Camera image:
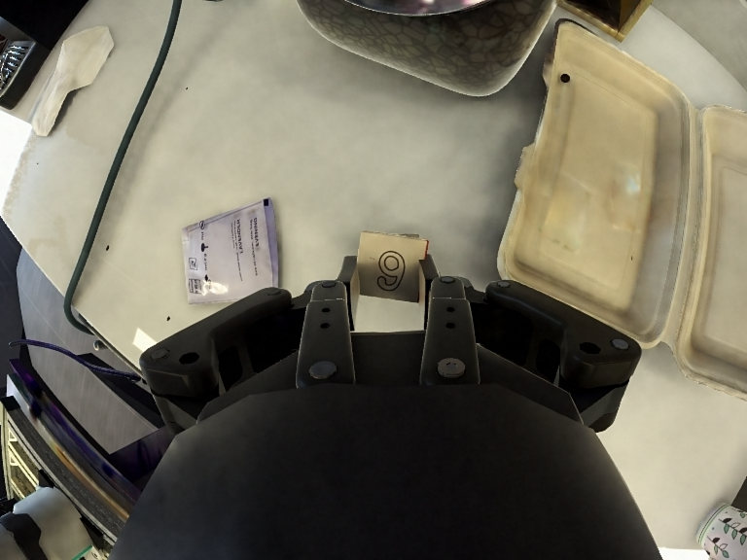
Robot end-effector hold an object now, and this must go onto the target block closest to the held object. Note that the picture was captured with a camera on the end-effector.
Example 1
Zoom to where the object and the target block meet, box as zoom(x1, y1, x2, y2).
zoom(350, 210, 460, 320)
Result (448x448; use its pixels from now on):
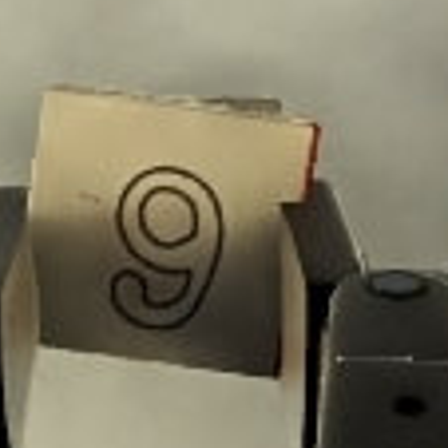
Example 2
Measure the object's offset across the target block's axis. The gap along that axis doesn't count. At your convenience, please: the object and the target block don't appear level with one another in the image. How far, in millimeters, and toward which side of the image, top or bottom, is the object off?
Toward the bottom, 1.8 mm
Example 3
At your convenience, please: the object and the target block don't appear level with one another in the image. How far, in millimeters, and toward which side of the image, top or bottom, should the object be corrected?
Toward the top, 1.8 mm
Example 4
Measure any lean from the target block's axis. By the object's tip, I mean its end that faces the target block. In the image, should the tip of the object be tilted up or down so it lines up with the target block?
down
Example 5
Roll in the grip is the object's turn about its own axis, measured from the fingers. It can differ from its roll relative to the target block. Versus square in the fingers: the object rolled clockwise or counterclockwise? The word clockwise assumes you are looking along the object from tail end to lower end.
clockwise
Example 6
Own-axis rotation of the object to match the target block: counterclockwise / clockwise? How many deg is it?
6 degrees counterclockwise
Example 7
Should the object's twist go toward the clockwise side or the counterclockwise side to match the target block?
counterclockwise
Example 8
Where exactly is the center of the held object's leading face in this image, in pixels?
(164, 207)
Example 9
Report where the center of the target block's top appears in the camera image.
(165, 200)
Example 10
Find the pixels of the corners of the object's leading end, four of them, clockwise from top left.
(62, 81), (296, 115), (263, 331), (33, 298)
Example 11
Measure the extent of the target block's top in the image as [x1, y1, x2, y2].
[46, 90, 282, 314]
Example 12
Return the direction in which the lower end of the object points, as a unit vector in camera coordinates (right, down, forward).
[0.04, -0.15, 0.99]
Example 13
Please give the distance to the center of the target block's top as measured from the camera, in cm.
18.9 cm
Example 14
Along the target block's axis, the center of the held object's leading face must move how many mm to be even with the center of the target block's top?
Unclear from nearly end-on: roughly 5 to 25 mm. A look from the side would settle it.
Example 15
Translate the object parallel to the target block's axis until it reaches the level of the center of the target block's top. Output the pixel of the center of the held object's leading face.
(165, 214)
